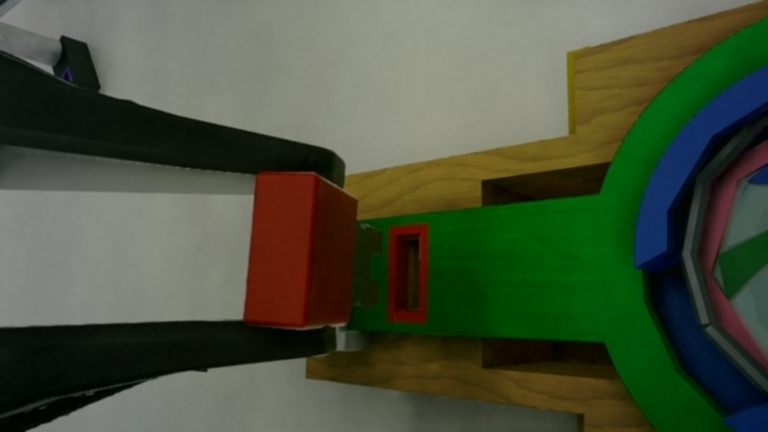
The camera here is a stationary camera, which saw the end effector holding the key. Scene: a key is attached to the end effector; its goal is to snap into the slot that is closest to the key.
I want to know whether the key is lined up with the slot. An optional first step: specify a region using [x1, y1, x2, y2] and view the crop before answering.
[150, 52, 530, 432]
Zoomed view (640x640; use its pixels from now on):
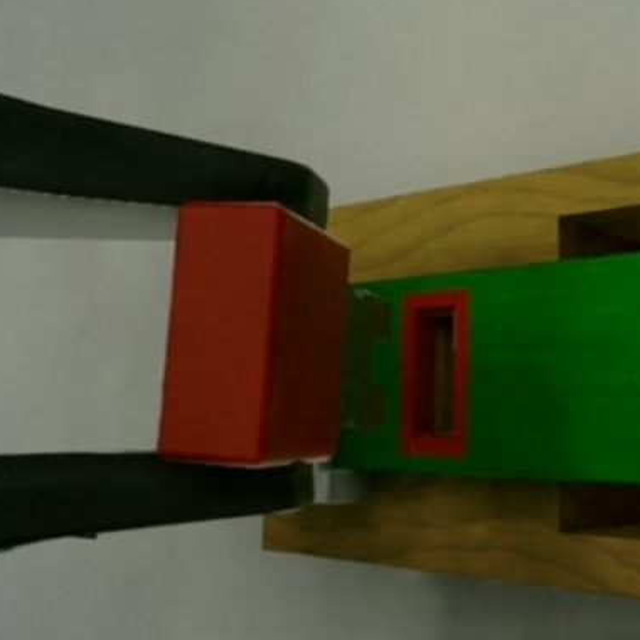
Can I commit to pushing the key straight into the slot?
Not yet. Tilt the key's back end 27° away from the viewer, pivoting on its leading end. Turn it 3° anticlockwise, as seen from its back end. Then push it straight in.
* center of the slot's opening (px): (433, 372)
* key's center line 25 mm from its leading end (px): (318, 352)
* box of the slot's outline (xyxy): [414, 308, 452, 435]
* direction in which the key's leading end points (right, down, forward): [0.24, 0.14, 0.96]
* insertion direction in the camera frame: [0.66, 0.13, 0.74]
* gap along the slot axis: 12.1 mm
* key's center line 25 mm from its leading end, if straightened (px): (229, 351)
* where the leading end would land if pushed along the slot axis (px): (435, 371)
